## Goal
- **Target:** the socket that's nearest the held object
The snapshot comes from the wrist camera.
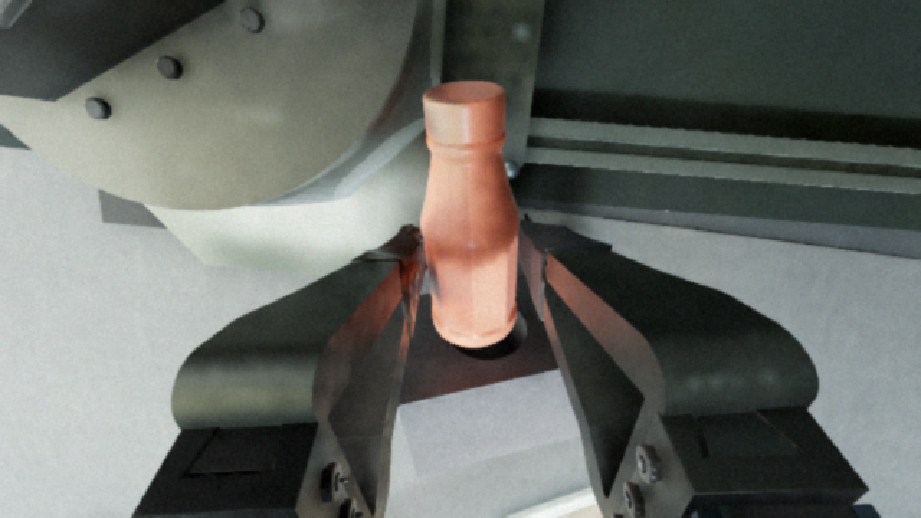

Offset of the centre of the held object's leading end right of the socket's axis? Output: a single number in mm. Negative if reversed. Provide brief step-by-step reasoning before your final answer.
Leading end at (474, 316), socket at (486, 327)
Gap along the axis ≈ 11.3 mm
Pushed straight in, it lands at (475, 338)
Its miss has a component of 11.6 px left
Scale that way ≈ 2.68 px/mm
Offset = 11.6 / 2.68 = 4.3 mm
Answer: -4.3
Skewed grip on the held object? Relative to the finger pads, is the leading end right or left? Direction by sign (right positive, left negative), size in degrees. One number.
0
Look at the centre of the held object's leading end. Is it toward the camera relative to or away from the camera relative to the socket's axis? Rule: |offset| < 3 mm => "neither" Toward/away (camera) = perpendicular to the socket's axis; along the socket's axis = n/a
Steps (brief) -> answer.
Leading end at (474, 316), socket at (486, 327)
Gap along the axis ≈ 11.3 mm
Pushed straight in, it lands at (475, 338)
Its miss has a component of 10.4 px toward the camera
Scale that way ≈ 2.05 px/mm
Offset = 10.4 / 2.05 = 5.1 mm
Answer: toward
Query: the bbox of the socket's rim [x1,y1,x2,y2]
[447, 299, 526, 359]
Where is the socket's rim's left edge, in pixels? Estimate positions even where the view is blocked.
(447, 328)
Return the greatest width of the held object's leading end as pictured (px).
82 px
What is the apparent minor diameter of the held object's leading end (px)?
61 px
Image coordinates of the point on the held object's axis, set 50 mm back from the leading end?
(467, 190)
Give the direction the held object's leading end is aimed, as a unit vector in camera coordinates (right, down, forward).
[0.06, 0.78, 0.62]
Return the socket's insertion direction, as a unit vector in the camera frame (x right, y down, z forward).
[0.06, 0.79, 0.62]
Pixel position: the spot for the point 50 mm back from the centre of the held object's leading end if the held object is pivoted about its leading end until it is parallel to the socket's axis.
(468, 189)
